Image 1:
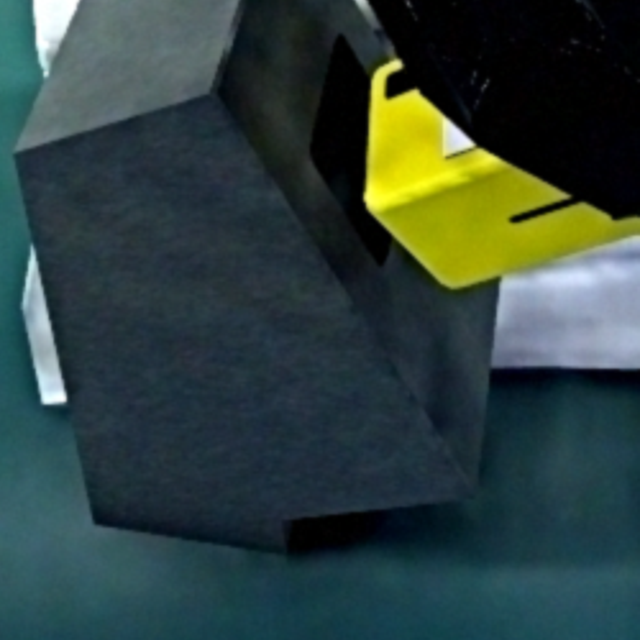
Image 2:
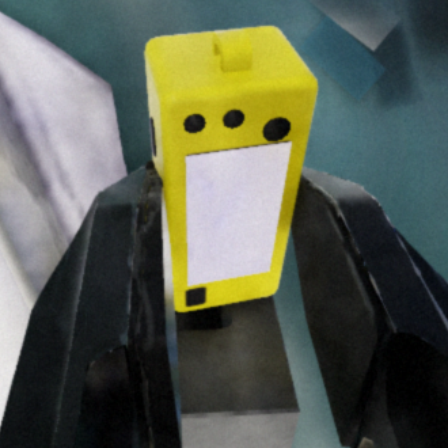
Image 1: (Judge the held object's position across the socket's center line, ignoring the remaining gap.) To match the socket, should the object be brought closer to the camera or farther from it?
Farther
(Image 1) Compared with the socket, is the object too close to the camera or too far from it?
Too close
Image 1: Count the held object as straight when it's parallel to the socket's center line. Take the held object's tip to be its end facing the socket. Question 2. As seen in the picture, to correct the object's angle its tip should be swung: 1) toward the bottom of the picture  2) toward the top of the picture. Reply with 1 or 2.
2
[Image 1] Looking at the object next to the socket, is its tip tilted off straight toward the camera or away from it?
Its tip is tilted off away from the camera.
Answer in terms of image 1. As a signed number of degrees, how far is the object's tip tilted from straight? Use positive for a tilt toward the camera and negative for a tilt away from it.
-4°
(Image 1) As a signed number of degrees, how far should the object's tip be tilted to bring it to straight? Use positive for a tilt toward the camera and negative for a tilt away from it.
+4°
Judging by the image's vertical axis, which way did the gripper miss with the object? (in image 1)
Down
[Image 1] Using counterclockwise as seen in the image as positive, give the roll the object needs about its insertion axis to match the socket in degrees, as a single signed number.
-9
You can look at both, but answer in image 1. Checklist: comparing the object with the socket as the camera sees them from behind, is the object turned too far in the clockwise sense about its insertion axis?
No
